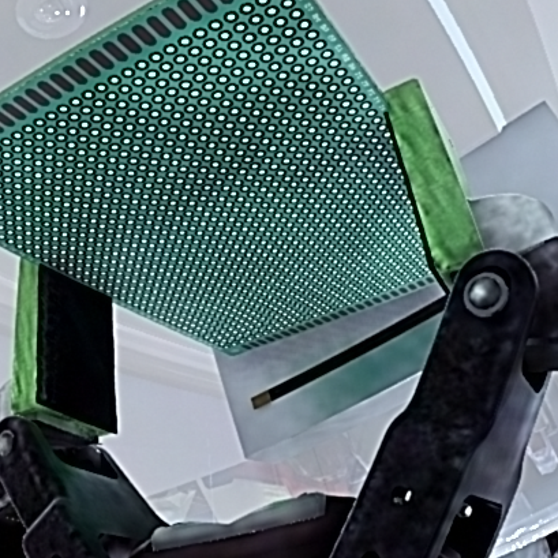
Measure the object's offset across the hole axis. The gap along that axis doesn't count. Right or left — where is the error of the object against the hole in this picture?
Left
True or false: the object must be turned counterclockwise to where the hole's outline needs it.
True
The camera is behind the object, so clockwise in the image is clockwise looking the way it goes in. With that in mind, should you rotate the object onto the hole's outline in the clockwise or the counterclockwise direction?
Rotate it in the counterclockwise direction.
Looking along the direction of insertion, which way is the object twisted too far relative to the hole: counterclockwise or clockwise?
clockwise
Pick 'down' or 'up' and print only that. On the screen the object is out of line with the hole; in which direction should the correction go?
down
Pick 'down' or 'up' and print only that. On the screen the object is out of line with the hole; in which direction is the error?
up
